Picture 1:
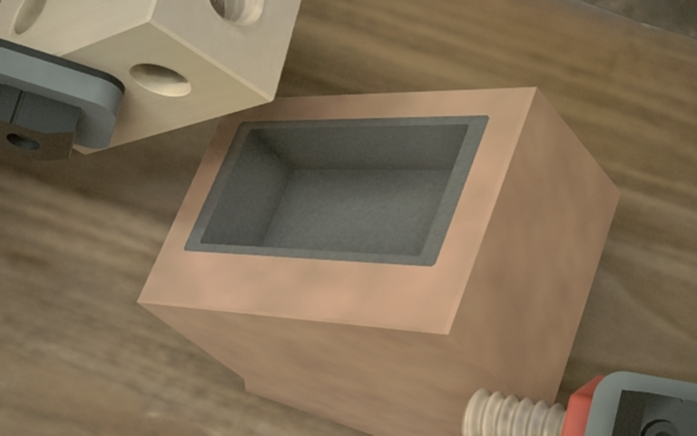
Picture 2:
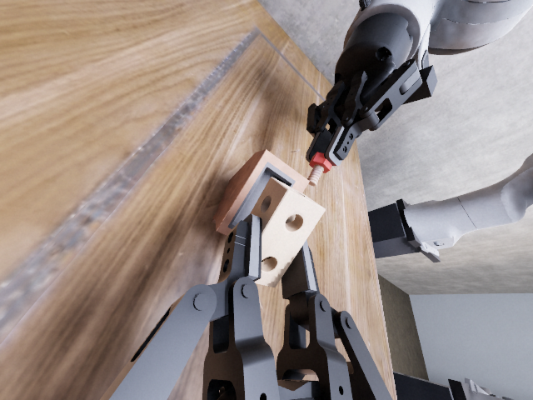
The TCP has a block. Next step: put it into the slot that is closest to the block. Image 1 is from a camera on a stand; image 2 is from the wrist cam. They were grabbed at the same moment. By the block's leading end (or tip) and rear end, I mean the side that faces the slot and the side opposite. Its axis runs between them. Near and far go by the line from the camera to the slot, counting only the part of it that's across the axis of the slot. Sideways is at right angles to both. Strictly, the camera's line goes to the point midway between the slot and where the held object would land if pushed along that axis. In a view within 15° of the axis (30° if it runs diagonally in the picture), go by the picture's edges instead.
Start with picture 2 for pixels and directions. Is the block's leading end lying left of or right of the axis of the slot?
Left
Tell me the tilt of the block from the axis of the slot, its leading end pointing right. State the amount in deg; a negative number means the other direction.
0
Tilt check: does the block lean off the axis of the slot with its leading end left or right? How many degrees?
0°
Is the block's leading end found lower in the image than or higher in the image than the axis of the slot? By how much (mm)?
5.1 mm lower
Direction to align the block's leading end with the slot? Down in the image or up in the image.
Up
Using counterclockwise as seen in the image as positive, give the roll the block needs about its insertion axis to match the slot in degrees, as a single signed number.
-5
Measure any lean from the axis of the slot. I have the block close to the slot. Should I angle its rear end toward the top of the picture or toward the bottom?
Top
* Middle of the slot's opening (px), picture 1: (327, 186)
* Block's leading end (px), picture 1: (192, 66)
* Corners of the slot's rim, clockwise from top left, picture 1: (250, 128), (469, 124), (420, 256), (199, 243)
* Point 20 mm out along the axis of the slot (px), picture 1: (273, 135)
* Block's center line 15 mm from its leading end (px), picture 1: (134, 29)
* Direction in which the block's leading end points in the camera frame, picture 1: [0.69, 0.42, 0.60]
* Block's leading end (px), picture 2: (266, 221)
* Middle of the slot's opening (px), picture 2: (262, 203)
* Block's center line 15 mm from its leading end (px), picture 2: (273, 231)
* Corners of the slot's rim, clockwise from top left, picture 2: (266, 166), (292, 183), (258, 238), (231, 224)
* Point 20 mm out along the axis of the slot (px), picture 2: (269, 208)
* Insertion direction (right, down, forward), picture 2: [-0.29, -0.18, 0.94]
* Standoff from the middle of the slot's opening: 39.1 mm
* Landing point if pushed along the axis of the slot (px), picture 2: (254, 209)
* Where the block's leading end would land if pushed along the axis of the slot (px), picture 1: (304, 170)
